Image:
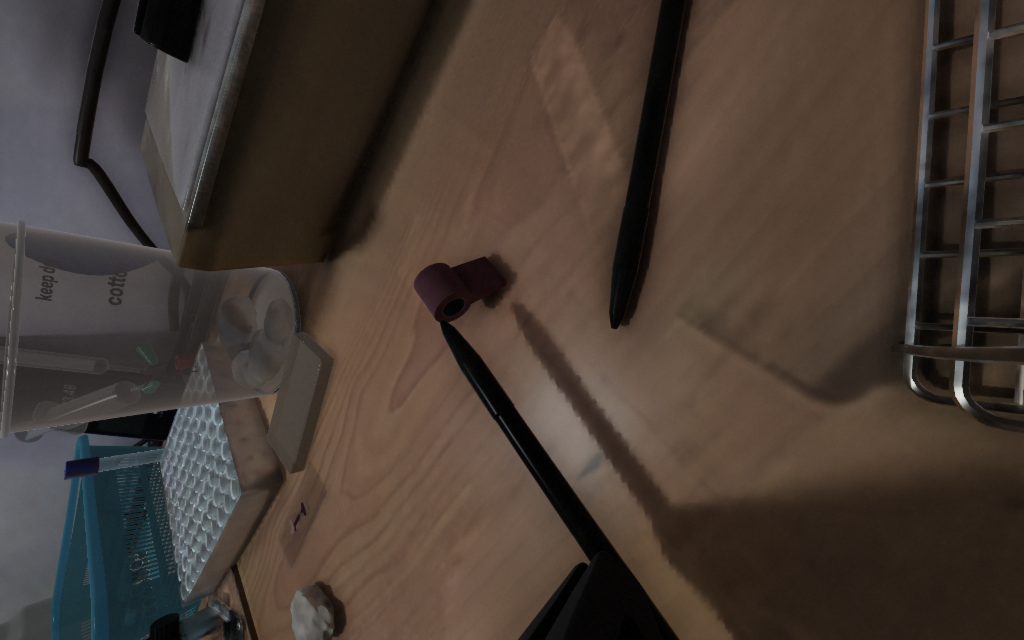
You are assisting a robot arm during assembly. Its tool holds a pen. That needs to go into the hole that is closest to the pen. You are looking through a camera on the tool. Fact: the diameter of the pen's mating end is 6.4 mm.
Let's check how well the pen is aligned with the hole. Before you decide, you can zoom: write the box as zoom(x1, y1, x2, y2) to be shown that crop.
zoom(370, 290, 470, 390)
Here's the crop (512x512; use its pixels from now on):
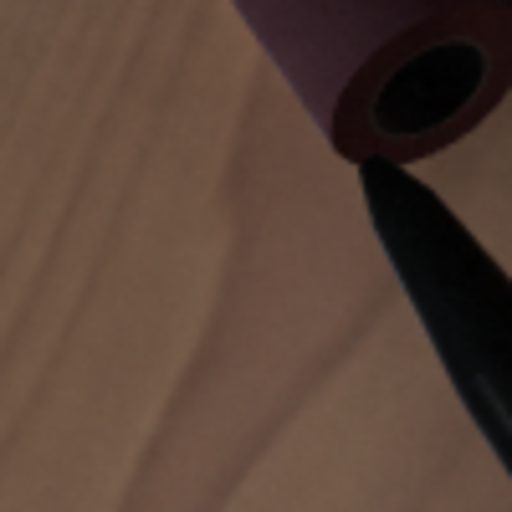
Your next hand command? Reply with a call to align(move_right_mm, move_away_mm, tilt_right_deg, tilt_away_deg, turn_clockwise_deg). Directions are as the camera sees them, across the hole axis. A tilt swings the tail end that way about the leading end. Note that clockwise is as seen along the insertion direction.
align(6.8, 4.3, 1, -5, 0)
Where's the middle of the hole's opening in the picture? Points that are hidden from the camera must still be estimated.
(430, 89)
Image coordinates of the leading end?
(368, 160)
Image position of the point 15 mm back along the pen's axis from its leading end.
(476, 316)
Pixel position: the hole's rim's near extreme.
(410, 59)
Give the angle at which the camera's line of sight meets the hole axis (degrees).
57°
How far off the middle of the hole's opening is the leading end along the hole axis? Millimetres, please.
4.8 mm
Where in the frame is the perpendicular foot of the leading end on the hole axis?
(462, 132)
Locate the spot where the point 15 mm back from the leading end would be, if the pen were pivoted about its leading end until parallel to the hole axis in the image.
(473, 310)
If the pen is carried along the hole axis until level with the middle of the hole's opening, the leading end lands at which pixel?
(337, 115)
